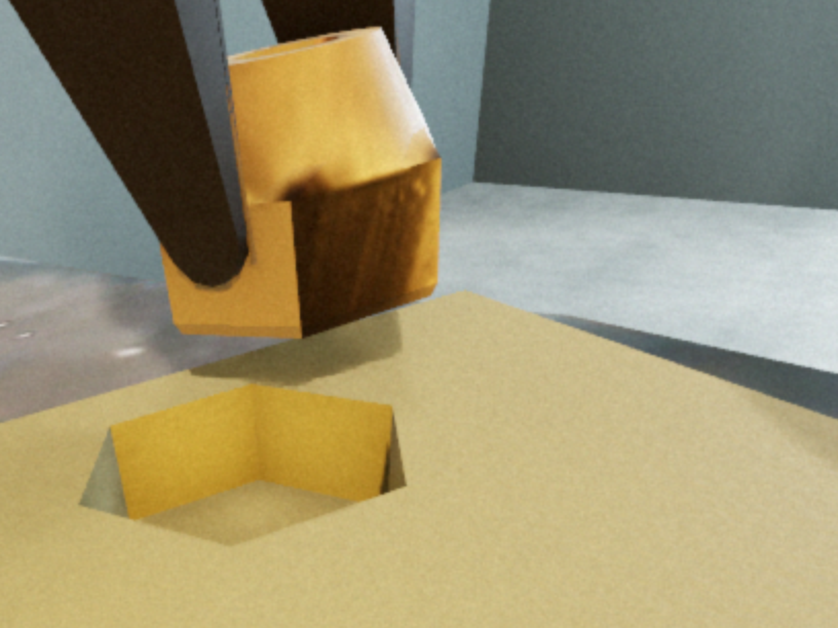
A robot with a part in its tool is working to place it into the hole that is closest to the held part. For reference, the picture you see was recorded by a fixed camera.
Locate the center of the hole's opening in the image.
(242, 452)

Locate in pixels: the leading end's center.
(304, 295)

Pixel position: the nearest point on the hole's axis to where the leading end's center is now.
(234, 355)

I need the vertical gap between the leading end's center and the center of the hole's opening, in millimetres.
8.6

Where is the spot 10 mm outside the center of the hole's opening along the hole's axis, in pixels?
(232, 338)

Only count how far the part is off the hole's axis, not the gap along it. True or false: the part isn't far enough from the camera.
False

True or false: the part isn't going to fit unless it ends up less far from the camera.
True

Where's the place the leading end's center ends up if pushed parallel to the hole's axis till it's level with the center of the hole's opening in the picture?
(307, 386)

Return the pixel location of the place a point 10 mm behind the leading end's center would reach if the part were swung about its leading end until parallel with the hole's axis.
(300, 170)

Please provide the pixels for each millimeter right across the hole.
10.6

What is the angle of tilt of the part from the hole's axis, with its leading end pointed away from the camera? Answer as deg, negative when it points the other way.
-2

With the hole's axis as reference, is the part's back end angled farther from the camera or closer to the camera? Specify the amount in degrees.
2 deg farther

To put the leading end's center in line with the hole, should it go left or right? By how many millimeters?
6.8 mm left

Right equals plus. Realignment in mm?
-6.8 mm

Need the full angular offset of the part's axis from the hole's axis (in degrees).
3
